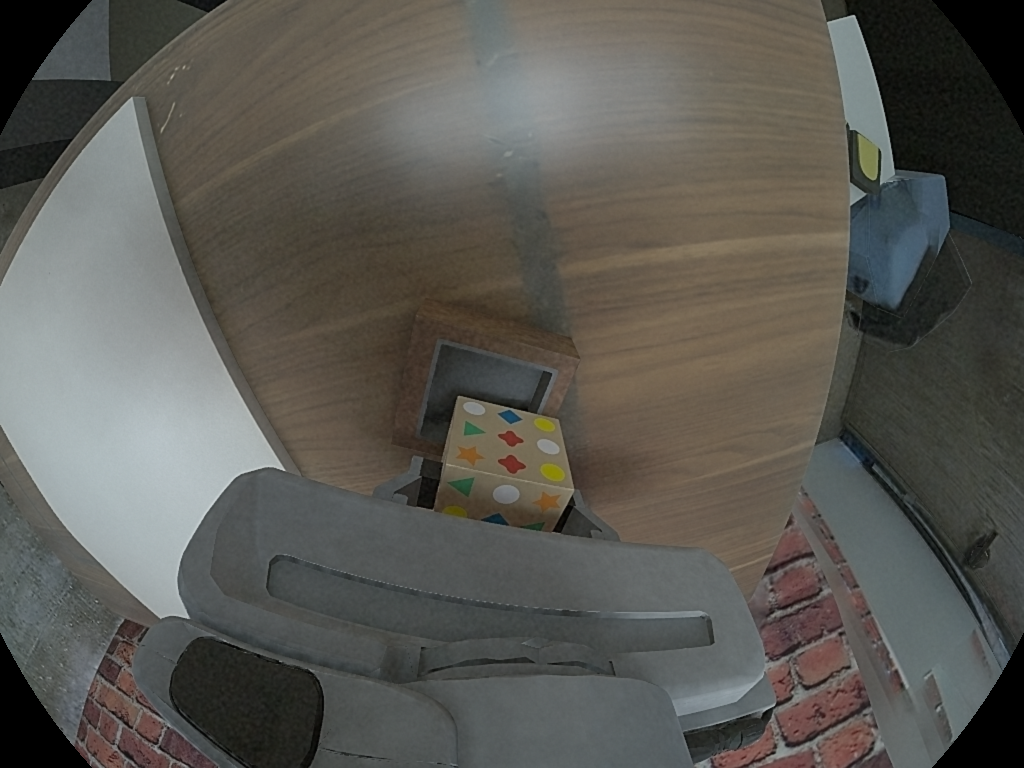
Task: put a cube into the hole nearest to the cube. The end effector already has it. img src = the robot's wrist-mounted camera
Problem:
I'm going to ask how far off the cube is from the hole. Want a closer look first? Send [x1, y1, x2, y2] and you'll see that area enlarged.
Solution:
[360, 260, 660, 560]
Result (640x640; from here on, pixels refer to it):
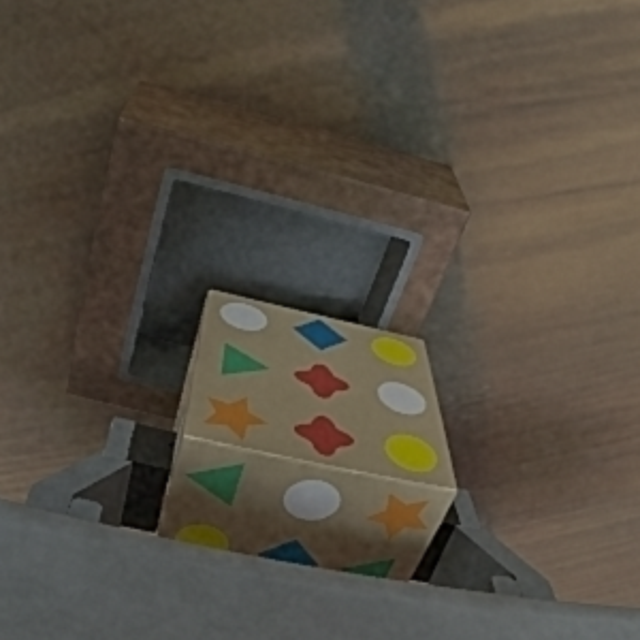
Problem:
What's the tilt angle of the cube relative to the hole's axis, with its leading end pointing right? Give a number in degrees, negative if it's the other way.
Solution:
1
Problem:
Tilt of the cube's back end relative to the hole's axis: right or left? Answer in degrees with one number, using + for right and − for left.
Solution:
-1
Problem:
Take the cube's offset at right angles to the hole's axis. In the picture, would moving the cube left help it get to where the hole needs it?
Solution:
Yes
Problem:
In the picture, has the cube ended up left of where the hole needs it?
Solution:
No
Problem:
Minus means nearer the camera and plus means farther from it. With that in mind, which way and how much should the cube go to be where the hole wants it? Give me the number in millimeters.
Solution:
-26 mm
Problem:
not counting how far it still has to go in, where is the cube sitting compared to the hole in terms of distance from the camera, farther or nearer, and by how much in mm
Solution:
farther, 26 mm
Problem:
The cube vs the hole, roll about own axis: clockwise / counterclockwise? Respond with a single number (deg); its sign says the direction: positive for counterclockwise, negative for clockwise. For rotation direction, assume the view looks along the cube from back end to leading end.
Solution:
1
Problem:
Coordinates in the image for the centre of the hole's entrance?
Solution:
[261, 311]
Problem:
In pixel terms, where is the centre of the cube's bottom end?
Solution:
[289, 400]
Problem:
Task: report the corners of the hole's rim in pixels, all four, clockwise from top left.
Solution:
[173, 178], [412, 241], [337, 422], [127, 374]
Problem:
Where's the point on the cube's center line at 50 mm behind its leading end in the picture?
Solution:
[287, 545]
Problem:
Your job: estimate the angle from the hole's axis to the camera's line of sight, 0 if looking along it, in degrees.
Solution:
33°
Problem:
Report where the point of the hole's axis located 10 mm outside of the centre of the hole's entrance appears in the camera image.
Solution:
[260, 335]
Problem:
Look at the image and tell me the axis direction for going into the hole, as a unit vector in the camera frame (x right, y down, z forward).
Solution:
[-0.04, -0.49, 0.87]
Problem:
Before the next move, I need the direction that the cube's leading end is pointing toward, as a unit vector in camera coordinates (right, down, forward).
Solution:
[-0.03, -0.47, 0.88]
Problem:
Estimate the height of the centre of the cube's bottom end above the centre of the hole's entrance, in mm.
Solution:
2 mm
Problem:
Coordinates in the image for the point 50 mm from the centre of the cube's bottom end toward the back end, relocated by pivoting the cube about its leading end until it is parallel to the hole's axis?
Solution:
[290, 548]
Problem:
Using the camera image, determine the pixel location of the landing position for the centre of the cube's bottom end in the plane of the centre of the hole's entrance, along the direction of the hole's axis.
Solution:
[289, 395]
